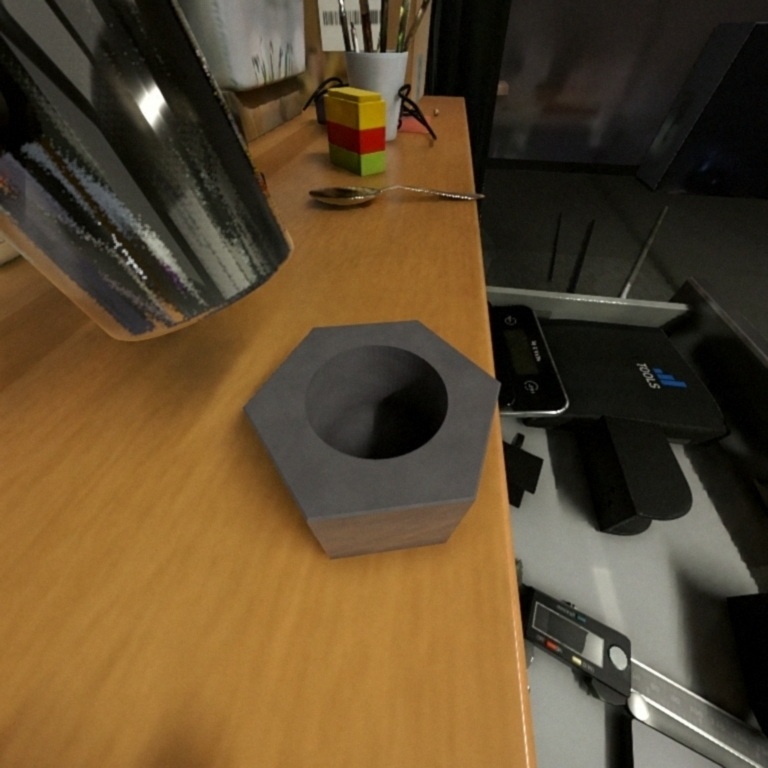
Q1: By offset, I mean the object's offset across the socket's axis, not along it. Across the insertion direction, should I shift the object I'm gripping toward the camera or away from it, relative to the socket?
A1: I should shift it toward the camera.
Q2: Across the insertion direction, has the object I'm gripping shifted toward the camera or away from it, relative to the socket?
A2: It has shifted away from the camera.
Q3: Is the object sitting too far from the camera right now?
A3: Yes
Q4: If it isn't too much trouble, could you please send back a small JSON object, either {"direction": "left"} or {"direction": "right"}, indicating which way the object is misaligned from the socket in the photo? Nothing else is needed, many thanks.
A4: {"direction": "left"}
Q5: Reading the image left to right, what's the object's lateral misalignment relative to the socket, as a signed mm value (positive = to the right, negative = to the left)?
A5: -30.4 mm
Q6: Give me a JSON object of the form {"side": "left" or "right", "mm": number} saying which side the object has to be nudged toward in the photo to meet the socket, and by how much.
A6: {"side": "right", "mm": 30.4}
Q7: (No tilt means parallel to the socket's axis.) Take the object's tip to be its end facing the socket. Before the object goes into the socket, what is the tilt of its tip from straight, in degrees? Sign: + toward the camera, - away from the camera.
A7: +12°
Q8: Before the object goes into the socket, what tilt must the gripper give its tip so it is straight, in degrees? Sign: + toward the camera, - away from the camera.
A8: -12°
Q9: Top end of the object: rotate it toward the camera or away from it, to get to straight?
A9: Toward
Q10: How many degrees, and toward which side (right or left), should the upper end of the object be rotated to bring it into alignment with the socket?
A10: 14° to the right
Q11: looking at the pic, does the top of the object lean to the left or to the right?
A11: left
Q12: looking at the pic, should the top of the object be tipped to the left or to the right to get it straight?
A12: right
